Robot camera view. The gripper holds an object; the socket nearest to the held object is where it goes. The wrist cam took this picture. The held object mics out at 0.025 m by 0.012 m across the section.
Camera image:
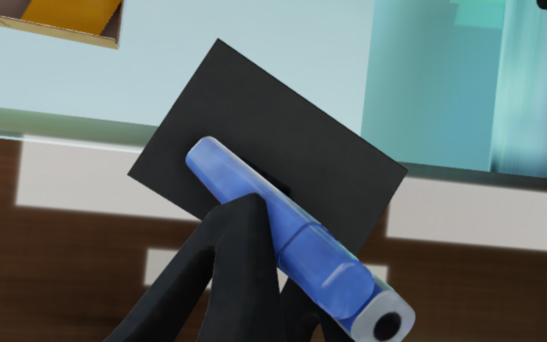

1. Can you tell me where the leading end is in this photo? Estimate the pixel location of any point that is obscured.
(221, 170)
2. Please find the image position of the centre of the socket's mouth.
(254, 190)
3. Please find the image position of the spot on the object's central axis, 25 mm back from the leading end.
(250, 198)
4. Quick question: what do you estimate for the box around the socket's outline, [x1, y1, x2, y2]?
[207, 149, 299, 230]
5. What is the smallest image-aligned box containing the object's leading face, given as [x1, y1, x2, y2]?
[180, 131, 258, 207]
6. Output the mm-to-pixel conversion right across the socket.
2.9
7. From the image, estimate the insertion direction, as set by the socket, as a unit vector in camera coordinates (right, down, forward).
[-0.20, -0.01, 0.98]
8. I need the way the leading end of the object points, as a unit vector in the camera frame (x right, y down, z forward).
[-0.41, -0.31, 0.86]
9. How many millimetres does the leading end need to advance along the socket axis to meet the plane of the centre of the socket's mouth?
Can't tell exactly from nearly end-on: about 5 to 24 mm. A side view would help.
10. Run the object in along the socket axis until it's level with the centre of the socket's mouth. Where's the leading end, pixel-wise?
(217, 169)
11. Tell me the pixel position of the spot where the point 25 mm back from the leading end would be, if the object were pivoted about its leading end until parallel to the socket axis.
(229, 171)
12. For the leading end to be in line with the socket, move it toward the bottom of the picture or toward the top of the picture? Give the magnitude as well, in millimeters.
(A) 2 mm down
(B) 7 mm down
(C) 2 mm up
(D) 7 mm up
B
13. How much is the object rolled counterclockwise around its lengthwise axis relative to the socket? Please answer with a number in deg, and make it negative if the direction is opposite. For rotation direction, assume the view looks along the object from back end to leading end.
-9
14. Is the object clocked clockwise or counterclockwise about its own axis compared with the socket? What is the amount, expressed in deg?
9° clockwise
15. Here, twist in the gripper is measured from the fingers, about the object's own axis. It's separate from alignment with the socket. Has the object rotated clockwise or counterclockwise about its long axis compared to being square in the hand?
clockwise
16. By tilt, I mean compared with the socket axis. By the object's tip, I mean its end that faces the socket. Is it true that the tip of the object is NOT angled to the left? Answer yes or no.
no
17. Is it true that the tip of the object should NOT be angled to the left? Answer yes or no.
yes
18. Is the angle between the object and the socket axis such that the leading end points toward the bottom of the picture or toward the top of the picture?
up
